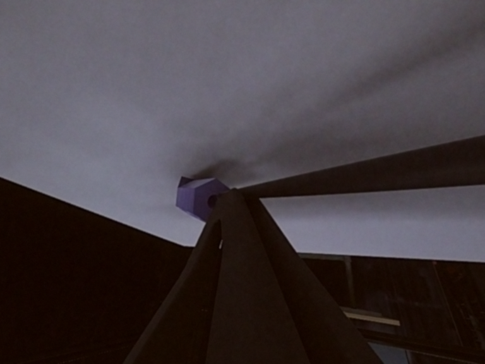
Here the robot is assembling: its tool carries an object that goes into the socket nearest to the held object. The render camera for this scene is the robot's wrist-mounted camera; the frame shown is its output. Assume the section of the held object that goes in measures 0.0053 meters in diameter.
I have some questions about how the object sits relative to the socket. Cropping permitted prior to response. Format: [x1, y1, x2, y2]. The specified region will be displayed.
[180, 160, 280, 260]
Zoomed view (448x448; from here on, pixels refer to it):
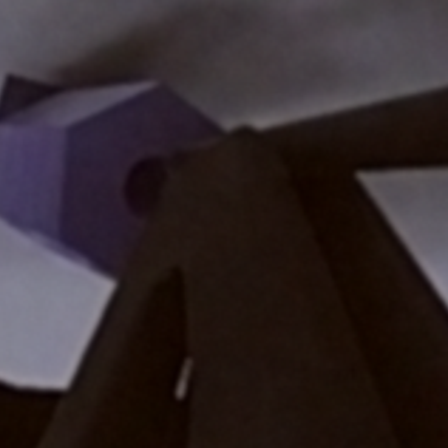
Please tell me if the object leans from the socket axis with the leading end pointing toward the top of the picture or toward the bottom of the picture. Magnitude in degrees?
Down, 6°
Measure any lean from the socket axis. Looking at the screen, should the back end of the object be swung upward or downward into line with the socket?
downward
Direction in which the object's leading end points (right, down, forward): [-0.50, 0.12, 0.86]
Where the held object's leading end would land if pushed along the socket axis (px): (176, 164)
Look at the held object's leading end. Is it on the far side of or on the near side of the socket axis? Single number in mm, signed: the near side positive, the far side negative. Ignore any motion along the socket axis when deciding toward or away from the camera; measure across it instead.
-2.4
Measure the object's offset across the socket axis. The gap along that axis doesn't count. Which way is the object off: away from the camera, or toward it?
away
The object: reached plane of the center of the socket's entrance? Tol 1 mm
Yes
